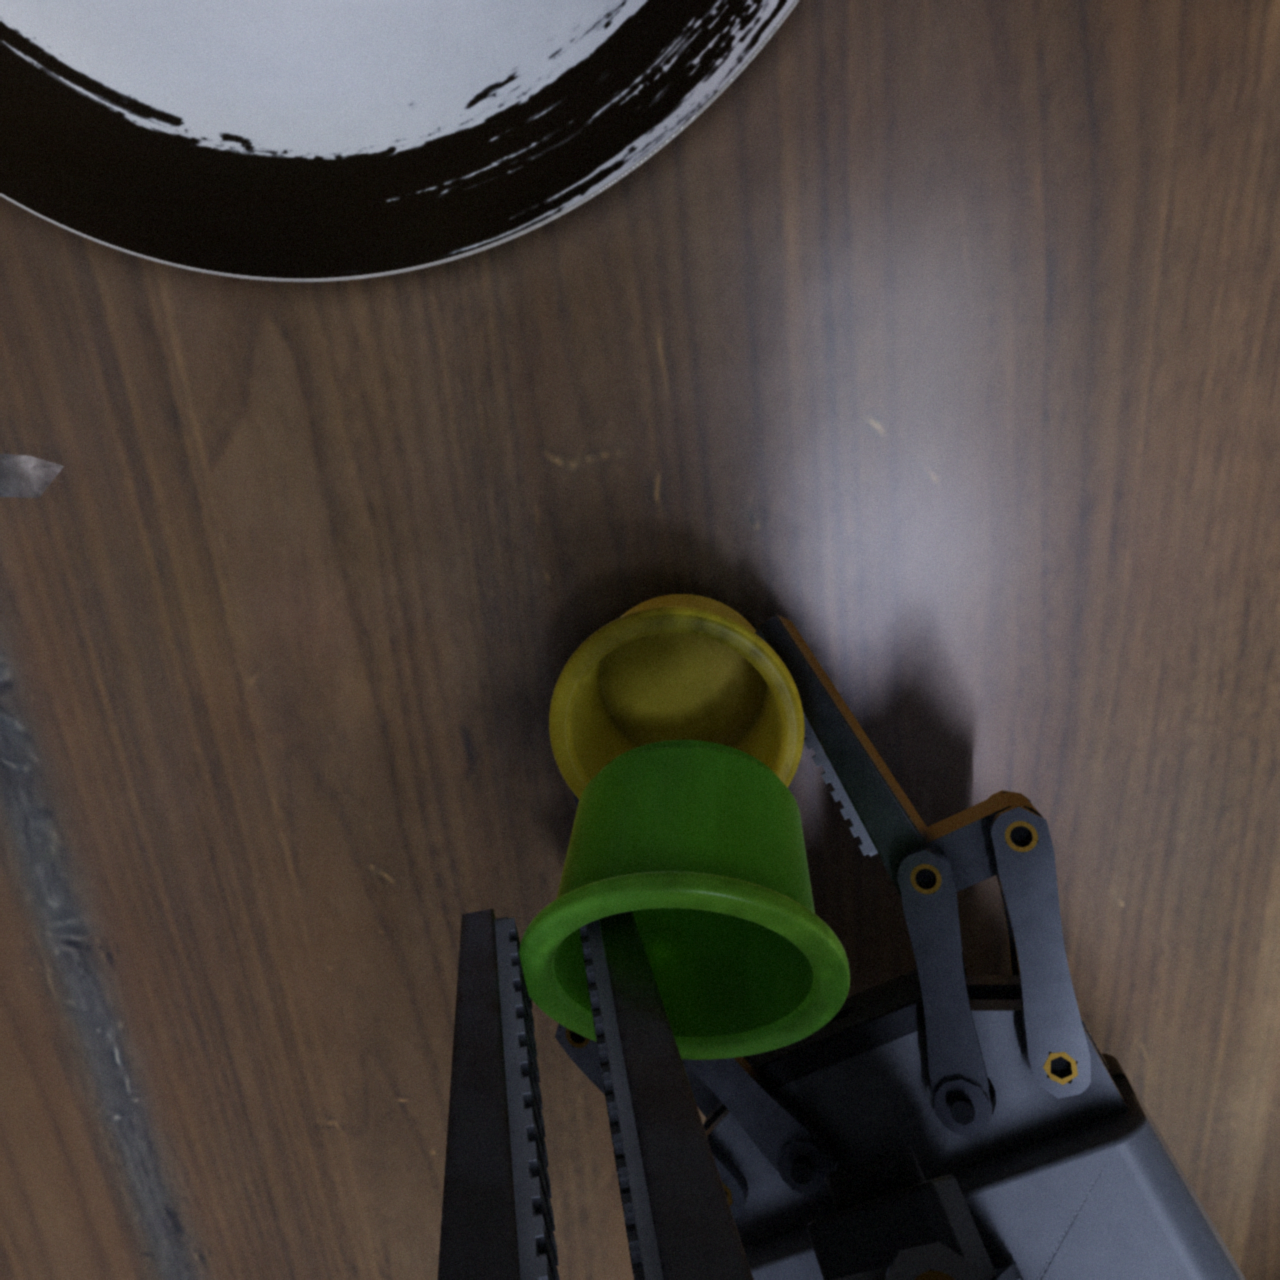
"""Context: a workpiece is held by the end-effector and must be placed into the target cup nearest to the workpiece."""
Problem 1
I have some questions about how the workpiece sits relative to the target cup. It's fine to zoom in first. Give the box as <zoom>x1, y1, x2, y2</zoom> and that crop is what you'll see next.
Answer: <zoom>450, 530, 960, 1040</zoom>
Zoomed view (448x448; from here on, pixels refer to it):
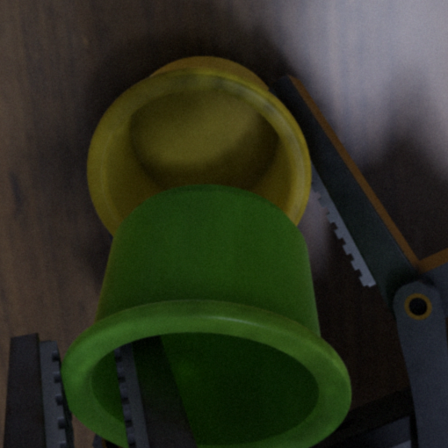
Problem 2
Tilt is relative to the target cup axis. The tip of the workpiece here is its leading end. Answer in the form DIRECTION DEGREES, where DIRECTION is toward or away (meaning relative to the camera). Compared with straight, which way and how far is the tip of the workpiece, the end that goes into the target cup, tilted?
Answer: toward 22
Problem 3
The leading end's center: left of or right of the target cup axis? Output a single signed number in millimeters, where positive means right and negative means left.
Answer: +3.9
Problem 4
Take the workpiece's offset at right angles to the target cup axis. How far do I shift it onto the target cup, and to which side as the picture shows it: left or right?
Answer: 3.9 mm to the left
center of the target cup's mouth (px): [197, 178]
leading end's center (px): [209, 243]
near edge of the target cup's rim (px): [203, 90]
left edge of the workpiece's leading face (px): [121, 237]
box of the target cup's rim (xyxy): [106, 91, 289, 260]
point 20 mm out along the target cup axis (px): [193, 216]
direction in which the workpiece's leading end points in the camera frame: [0.07, -0.65, 0.75]
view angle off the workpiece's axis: 51 deg
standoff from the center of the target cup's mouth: 31.5 mm
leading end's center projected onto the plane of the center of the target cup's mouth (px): [213, 179]
